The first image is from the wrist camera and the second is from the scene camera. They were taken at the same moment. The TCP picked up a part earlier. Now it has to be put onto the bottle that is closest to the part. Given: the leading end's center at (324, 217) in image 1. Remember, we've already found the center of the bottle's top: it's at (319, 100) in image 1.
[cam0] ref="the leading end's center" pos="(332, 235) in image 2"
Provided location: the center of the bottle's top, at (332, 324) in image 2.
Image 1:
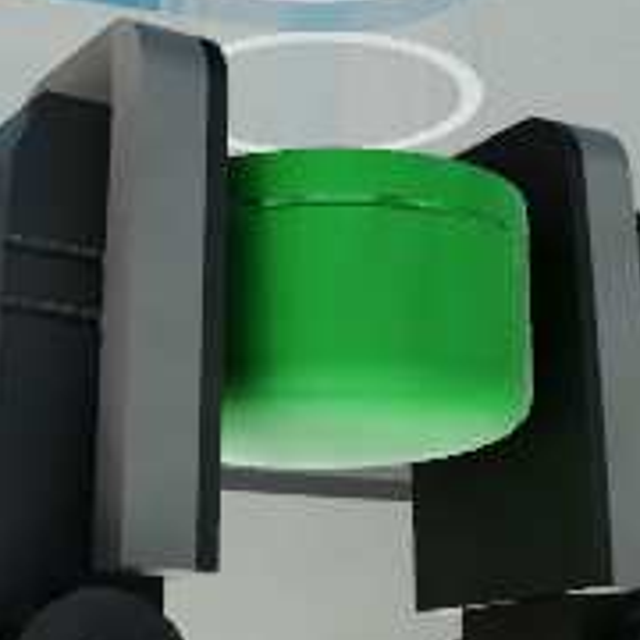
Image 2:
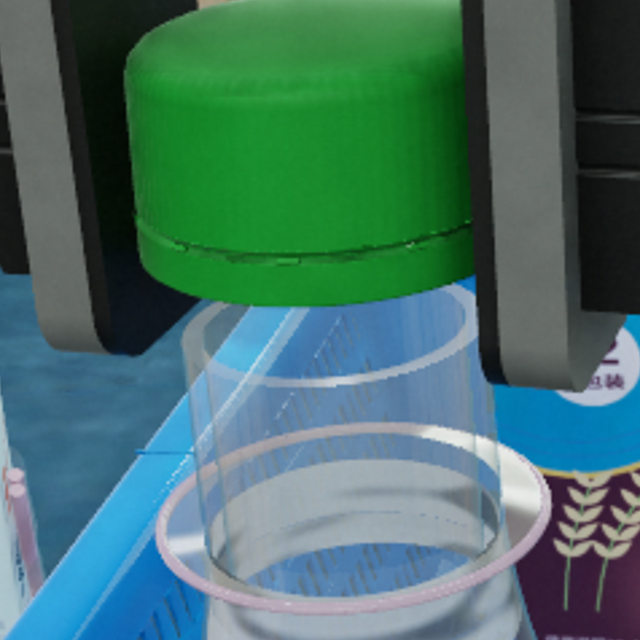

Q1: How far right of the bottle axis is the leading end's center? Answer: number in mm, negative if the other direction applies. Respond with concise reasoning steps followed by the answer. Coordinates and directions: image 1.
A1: Leading end at (324, 217), bottle at (319, 100)
Gap along the axis ≈ 8.5 mm
Pushed straight on, it lands at (323, 113)
Its miss has a component of 4.1 px right
Scale that way ≈ 12.95 px/mm
Offset = 4.1 / 12.95 = 0.3 mm
=> +0.3

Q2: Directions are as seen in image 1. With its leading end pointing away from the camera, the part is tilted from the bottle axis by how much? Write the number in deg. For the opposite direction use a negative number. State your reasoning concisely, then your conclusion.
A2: Leading end at (324, 217)
10 mm back along its center line: (326, 344)
If it were straight, that would be at (323, 344)
The difference has a component of 0.2 px farther from the camera
At about 3.29 px/mm, that's 0.2 / 3.29 = 0.1 mm
Its back end leans asin(0.1 / 10) = 1° that way, so its leading end points closer to the camera
=> -1

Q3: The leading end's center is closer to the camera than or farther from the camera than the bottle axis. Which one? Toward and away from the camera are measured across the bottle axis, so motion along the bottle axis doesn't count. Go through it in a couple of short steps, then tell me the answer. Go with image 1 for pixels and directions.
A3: Image 1: leading end at (324, 217), bottle at (319, 100)
Image 2: leading end at (332, 235), bottle at (332, 324)
Let g be the gap along the axis, d the offset away from image 1's camera, and s the offset to the right in image 1
s ≈ 0.3 mm
In image 1 it looks 8.9 mm out along the axis: 0.92 g + 0.39 d = 8.9
In image 2 it looks 6.9 mm out along the axis: 0.93 g - 0.37 d + 0.06 s = 6.9
Solving: g = 8.5 mm, d = 2.8 mm
=> farther

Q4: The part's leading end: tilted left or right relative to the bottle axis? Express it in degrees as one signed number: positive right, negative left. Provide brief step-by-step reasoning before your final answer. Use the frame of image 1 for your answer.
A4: Leading end at (324, 217)
10 mm back along its center line: (326, 344)
If it were straight, that would be at (323, 344)
The difference has a component of 2.1 px right
At about 13.57 px/mm, that's 2.1 / 13.57 = 0.2 mm
Its back end leans asin(0.2 / 10) = 1° that way, so its leading end points left
=> -1
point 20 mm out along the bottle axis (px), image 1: (319, 354)
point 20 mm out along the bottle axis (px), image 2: (307, 88)
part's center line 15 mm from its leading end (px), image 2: (317, 52)
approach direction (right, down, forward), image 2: [0.11, 0.95, 0.29]
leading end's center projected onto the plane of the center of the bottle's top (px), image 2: (343, 336)

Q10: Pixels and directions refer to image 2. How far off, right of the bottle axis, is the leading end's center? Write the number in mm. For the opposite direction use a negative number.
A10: +0.8

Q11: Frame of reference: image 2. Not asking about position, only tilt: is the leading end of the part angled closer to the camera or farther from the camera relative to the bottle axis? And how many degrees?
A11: 0°
